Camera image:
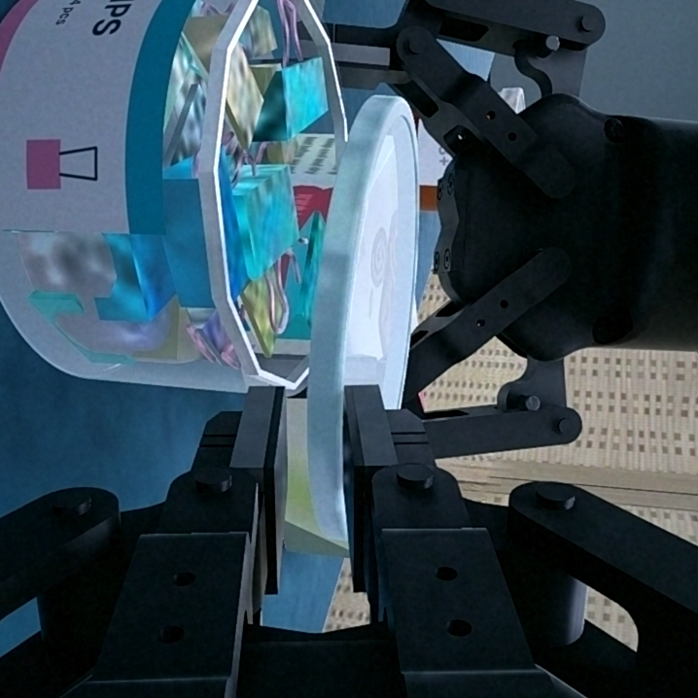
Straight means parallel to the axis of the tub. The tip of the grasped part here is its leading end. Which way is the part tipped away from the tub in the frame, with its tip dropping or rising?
rising

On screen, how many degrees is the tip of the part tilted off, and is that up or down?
4°, up

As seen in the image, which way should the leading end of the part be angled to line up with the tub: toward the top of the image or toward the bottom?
bottom

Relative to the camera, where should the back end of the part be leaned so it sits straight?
Toward the camera

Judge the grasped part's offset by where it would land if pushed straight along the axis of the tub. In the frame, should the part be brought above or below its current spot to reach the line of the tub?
Above

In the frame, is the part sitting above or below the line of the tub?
Below
